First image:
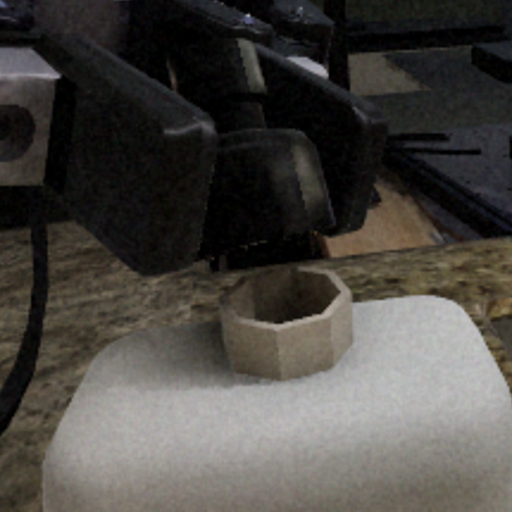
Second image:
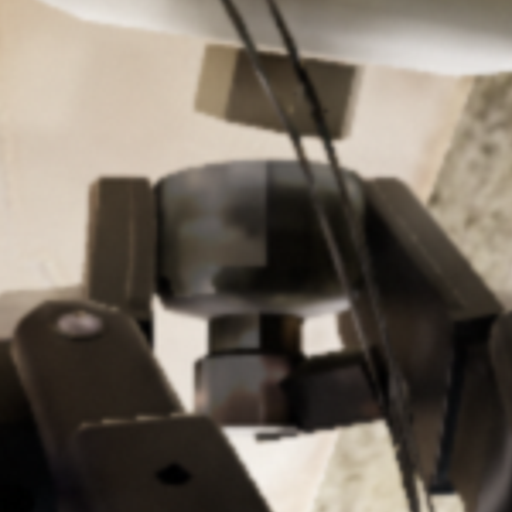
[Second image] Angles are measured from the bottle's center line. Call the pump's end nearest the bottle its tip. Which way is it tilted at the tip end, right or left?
left
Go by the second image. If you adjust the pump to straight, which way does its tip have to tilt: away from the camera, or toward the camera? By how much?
Toward the camera, 22 degrees
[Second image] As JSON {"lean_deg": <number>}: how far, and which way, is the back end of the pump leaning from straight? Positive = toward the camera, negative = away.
{"lean_deg": 22}
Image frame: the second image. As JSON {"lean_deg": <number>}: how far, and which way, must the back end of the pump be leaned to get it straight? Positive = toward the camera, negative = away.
{"lean_deg": -22}
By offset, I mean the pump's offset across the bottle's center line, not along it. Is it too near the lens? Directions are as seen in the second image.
Yes
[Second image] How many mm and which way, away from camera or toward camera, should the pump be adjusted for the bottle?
3.6 mm away from the camera.
